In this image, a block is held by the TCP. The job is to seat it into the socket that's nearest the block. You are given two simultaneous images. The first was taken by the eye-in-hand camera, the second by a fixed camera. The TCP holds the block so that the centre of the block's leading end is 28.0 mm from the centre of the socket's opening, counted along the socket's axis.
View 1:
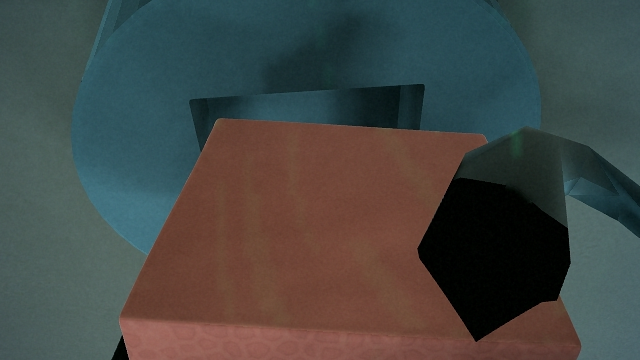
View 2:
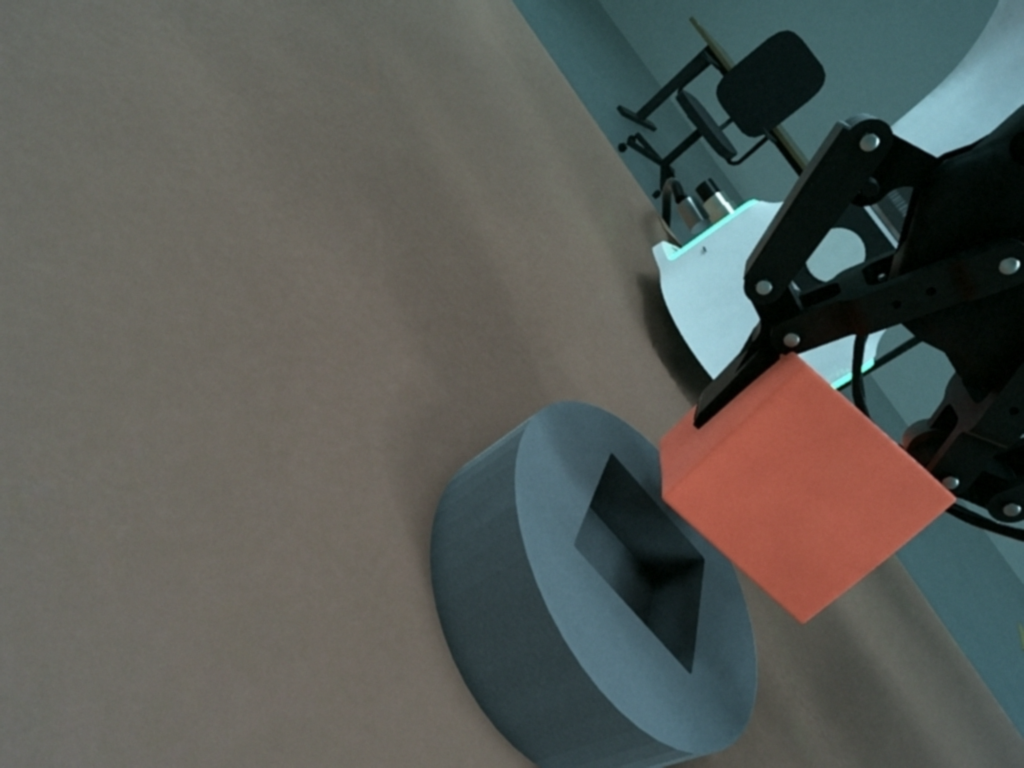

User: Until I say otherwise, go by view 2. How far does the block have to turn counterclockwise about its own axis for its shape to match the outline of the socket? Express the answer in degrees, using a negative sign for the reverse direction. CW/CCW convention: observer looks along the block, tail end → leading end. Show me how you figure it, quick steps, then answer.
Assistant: Across its leading end, its midline runs from (659, 465) to (784, 577)
Matched to the socket, that would run from (659, 467) to (783, 575)
So it's rolled about 3° clockwise
Answer: 3
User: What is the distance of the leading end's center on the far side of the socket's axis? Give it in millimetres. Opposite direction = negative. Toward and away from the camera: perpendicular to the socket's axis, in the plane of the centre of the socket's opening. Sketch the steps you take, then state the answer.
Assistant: View 2: leading end at (721, 521), socket at (647, 553)
View 1: leading end at (345, 231), socket at (313, 173)
Let g be the gap along the axis, d the offset away from view 2's camera, and s the offset downward in view 2
s ≈ 1.7 mm
In view 2 it looks 29.1 mm out along the axis: 0.87 g + 0.49 d = 29.1
In view 1 it looks 15.3 mm out along the axis: 0.73 g - 0.59 d + 0.35 s = 15.3
Solving: g = 28.0 mm, d = 9.7 mm
Answer: 9.7
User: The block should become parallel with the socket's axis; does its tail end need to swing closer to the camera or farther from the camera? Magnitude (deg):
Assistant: 9° closer
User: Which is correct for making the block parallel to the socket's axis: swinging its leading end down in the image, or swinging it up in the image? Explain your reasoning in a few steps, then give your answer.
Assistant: Leading end at (721, 521)
50 mm back along its center line: (829, 426)
If it were straight, that would be at (851, 457)
The difference has a component of 38.4 px up in the image
At about 3.18 px/mm, that's 38.4 / 3.18 = 12.1 mm
Its tail end leans asin(12.1 / 50) = 14° that way, so its leading end points down in the image
Answer: up
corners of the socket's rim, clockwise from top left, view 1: (187, 99), (429, 82), (406, 228), (223, 243)
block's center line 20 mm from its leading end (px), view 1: (343, 287)
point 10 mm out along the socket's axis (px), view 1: (315, 199)
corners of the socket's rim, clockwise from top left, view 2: (611, 451), (706, 560), (691, 675), (572, 545)
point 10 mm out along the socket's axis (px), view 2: (668, 542)
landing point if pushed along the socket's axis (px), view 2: (660, 552)
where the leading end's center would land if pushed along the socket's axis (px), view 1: (333, 153)
